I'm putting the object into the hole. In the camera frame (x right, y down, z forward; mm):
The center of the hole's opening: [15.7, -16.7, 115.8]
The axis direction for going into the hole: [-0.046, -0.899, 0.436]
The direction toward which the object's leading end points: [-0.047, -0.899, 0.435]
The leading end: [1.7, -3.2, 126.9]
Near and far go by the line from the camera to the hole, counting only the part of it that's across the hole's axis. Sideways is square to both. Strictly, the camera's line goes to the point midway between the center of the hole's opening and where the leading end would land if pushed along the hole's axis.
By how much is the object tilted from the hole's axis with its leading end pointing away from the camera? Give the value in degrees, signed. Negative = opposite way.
0
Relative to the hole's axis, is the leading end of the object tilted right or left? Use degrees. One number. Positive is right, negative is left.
0
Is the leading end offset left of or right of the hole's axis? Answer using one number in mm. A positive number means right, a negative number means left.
-15.9
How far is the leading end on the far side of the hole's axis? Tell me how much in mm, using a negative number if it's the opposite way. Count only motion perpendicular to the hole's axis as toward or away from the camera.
14.2
